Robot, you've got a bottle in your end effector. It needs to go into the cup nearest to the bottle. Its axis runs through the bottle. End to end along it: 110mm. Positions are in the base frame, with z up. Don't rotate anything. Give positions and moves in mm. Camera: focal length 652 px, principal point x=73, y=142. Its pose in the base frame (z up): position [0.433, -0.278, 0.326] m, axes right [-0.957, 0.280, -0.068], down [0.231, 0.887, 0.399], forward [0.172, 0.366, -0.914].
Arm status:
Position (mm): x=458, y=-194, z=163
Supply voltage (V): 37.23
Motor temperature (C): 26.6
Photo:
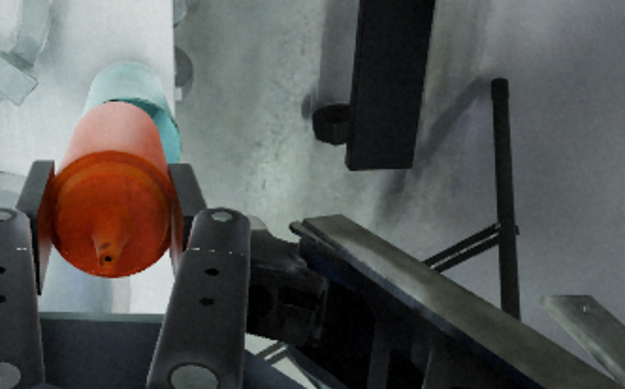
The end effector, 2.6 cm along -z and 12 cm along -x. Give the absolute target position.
x=338, y=-194, z=137
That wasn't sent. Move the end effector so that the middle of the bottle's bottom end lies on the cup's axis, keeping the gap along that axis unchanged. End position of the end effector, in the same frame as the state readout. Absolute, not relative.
x=457, y=-179, z=163
